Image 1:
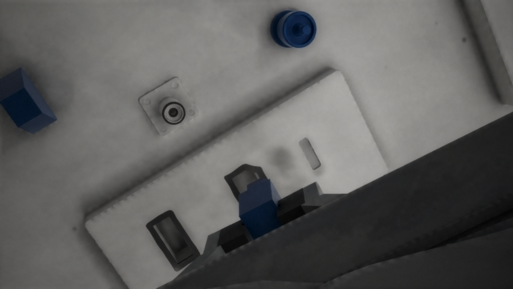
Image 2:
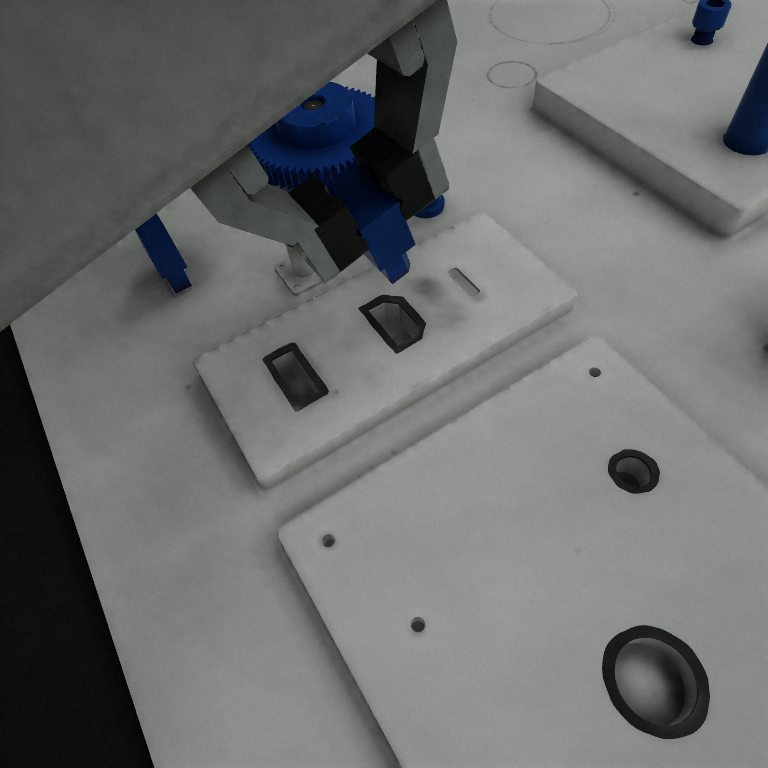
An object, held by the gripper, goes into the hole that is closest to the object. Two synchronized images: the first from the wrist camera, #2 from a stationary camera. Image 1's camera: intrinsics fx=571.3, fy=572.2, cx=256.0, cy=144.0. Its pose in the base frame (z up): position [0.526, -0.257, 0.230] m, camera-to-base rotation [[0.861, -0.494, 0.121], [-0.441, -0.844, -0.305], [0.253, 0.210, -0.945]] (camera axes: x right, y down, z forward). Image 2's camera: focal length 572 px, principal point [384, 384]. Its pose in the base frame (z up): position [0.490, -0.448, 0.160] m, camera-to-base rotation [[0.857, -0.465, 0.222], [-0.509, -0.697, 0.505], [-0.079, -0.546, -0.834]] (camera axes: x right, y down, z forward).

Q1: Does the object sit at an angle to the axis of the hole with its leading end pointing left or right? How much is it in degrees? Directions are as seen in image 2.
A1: Right, 13°
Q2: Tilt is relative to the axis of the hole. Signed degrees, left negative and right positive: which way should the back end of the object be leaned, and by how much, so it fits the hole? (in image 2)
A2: +13°
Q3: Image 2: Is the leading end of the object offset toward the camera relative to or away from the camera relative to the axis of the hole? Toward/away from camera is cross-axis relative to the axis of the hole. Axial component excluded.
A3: Away
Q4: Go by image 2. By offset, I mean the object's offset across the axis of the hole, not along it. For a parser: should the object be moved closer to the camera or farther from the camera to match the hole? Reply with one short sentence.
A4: It should be moved closer to the camera.
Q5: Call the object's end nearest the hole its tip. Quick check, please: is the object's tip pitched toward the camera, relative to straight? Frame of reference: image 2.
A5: No
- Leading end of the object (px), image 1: [267, 199]
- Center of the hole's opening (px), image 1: [253, 191]
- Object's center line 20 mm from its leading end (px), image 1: [270, 224]
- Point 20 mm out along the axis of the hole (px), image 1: [266, 206]
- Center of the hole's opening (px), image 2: [395, 320]
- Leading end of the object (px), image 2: [387, 259]
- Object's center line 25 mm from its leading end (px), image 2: [359, 200]
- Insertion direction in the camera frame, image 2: [0.08, 0.55, 0.83]
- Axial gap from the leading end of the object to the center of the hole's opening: 23.1 mm
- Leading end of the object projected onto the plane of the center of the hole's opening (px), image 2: [392, 310]
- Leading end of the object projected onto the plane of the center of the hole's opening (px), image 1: [251, 181]
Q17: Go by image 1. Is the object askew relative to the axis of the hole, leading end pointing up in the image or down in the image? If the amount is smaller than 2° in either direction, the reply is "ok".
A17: Up
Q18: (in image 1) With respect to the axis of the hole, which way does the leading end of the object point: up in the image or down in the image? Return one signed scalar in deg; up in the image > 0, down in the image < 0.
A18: 6
